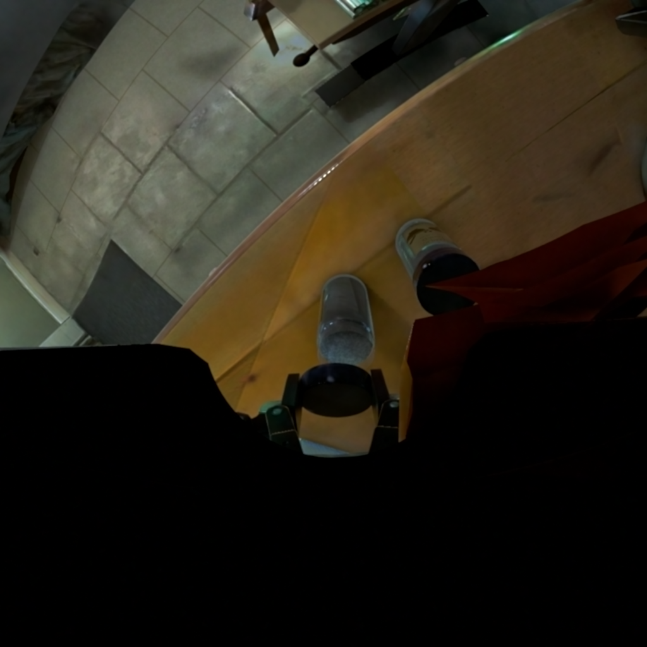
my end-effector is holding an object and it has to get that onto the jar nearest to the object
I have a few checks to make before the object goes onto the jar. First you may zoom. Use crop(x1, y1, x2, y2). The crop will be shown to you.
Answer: crop(250, 290, 400, 440)
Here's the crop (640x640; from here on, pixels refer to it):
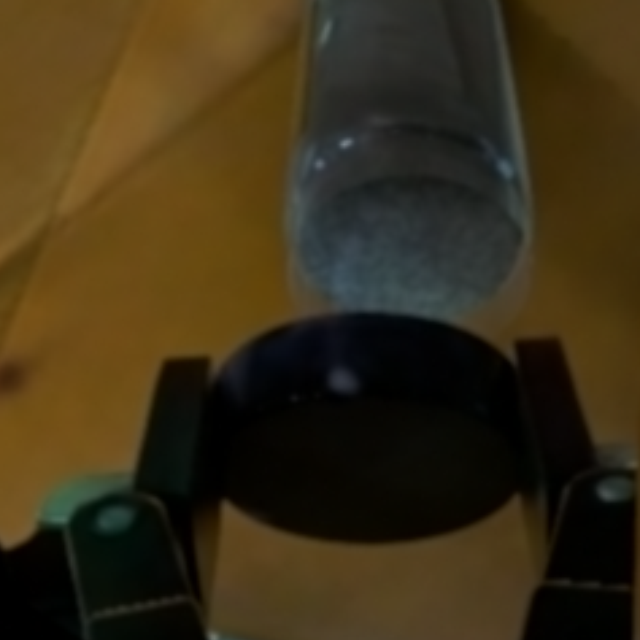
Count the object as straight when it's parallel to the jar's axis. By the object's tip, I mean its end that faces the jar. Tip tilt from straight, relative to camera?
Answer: 15° toward the camera.
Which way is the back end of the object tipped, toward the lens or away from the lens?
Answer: Away from the lens
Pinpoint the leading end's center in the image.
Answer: [368, 399]
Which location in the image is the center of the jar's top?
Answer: [409, 244]
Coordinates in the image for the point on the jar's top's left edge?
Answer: [297, 245]
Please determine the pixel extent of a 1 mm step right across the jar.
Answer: 6.0
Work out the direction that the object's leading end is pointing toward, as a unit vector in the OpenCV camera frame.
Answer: [0.03, -0.74, 0.67]
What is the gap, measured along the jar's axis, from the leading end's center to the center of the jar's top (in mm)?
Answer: 38 mm
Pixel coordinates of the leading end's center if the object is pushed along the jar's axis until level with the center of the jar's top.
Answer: [370, 241]
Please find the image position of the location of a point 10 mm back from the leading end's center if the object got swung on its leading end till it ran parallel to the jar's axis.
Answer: [367, 448]
